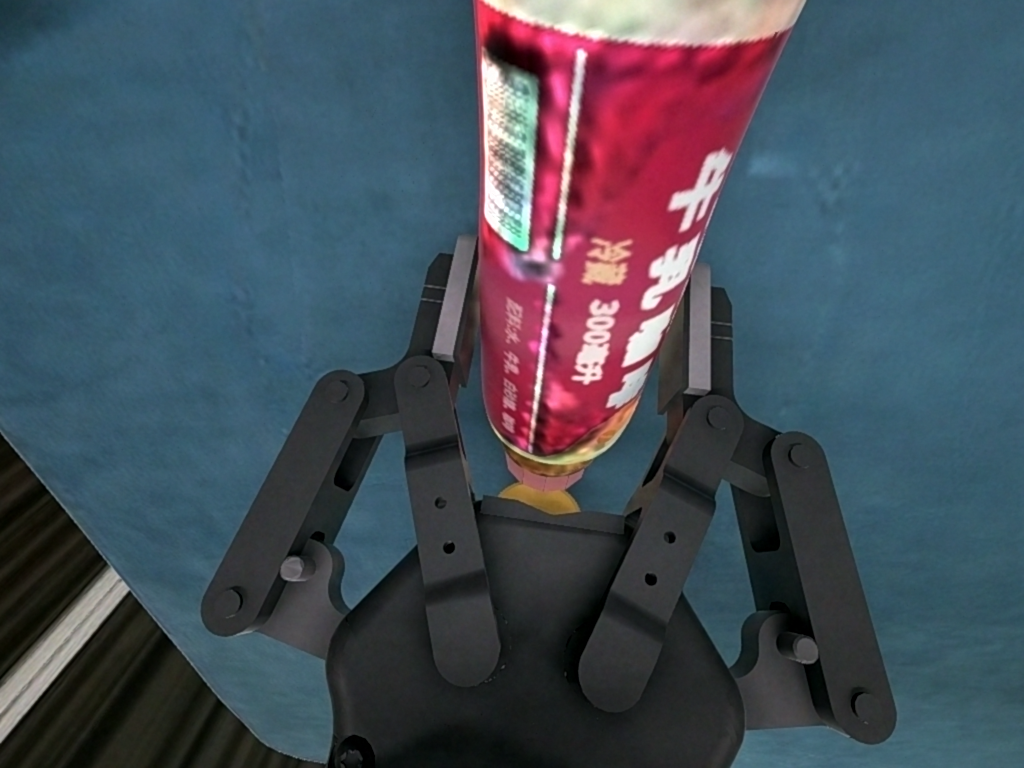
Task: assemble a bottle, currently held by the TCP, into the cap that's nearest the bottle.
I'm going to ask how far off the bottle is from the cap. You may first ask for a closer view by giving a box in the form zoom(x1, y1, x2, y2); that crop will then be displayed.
zoom(230, 120, 790, 680)
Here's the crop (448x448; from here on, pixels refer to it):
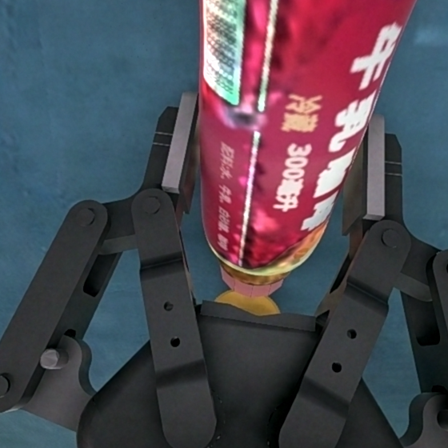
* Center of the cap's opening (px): [245, 313]
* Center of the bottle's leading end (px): [252, 268]
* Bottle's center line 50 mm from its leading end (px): [264, 202]
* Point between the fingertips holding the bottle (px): [277, 125]
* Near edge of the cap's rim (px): [241, 340]
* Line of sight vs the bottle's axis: 32°
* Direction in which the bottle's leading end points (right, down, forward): [-0.05, 0.64, 0.77]
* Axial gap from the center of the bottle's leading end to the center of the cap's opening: 30 mm
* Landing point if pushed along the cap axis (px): [246, 309]
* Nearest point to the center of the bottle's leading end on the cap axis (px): [251, 272]
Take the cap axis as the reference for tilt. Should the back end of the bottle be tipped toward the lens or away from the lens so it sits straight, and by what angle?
Away from the lens, 15°
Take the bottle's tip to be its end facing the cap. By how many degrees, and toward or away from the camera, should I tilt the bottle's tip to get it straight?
15 degrees, toward the camera.
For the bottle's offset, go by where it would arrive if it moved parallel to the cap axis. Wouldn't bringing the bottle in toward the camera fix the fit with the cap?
Yes
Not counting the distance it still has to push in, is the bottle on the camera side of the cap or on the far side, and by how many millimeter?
On the far side, 3 mm.
